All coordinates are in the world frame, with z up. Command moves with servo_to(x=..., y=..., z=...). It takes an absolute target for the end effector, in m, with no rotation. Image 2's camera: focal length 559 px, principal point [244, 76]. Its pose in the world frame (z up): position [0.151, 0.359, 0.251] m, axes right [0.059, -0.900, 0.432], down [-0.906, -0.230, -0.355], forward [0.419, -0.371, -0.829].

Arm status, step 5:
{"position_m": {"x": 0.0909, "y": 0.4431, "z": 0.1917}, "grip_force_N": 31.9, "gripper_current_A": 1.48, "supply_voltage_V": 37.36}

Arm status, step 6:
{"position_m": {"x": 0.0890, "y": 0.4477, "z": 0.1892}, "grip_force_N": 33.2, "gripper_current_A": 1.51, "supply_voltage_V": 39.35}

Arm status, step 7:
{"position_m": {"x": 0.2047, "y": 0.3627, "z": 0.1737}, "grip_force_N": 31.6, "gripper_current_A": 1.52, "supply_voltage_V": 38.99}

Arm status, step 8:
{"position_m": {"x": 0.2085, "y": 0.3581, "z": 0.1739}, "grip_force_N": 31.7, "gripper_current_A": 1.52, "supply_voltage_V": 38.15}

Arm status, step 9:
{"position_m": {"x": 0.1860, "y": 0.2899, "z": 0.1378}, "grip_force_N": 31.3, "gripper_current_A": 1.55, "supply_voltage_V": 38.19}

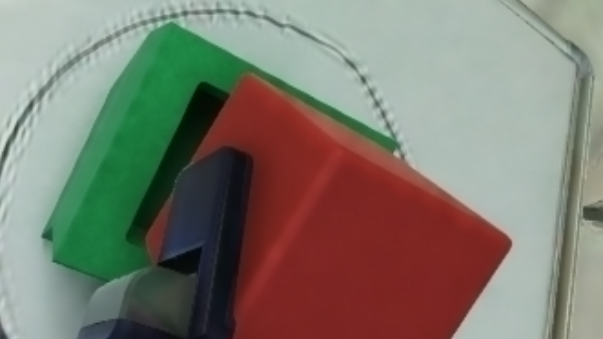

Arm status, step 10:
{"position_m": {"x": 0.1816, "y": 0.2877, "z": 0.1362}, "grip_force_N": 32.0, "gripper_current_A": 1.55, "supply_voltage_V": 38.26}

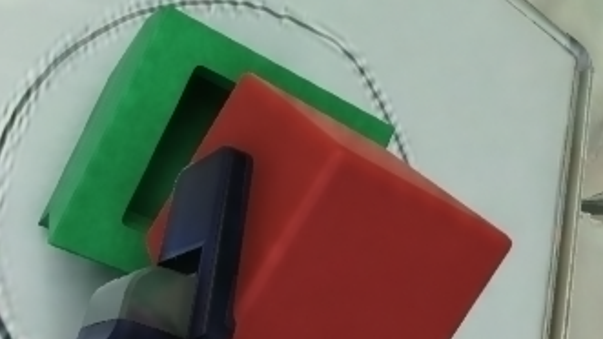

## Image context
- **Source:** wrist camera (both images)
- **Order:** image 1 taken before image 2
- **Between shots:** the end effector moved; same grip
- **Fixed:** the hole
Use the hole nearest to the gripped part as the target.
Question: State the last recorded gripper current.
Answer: 1.55 A
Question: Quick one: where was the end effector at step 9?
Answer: {"x": 0.1860, "y": 0.2899, "z": 0.1378}
